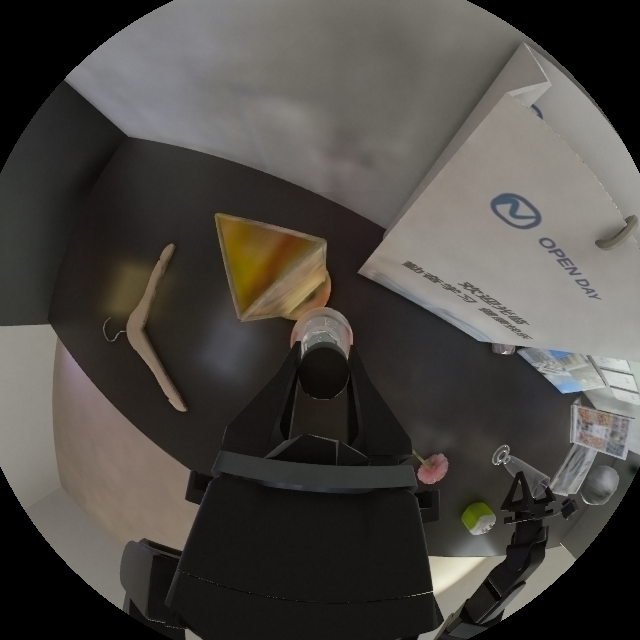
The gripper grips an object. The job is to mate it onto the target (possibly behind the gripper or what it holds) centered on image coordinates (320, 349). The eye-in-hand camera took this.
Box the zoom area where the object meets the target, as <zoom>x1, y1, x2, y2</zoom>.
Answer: <zoom>250, 300, 350, 400</zoom>
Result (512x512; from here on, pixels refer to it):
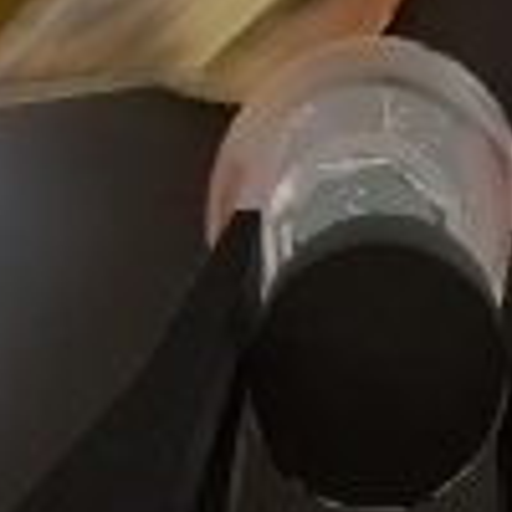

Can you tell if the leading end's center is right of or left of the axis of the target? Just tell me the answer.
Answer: right

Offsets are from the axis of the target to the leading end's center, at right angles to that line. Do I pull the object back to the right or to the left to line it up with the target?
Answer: left

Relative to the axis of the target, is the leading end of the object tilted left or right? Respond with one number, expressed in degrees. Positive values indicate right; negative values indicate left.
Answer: 0

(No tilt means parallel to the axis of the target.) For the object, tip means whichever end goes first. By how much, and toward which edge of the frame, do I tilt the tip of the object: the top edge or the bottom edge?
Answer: 5° toward the bottom edge

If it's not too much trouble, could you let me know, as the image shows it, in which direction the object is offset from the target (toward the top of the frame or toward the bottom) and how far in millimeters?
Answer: Toward the bottom of the frame, 7 mm
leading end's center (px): (378, 343)
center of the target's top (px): (361, 253)
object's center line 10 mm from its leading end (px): (377, 369)
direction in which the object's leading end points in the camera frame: [0.03, -0.11, 0.99]
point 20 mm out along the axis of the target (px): (358, 274)

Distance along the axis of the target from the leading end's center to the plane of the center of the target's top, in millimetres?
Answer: Unclear from nearly end-on: about 24 to 43 mm. A side view would help.
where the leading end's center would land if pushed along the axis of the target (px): (379, 299)
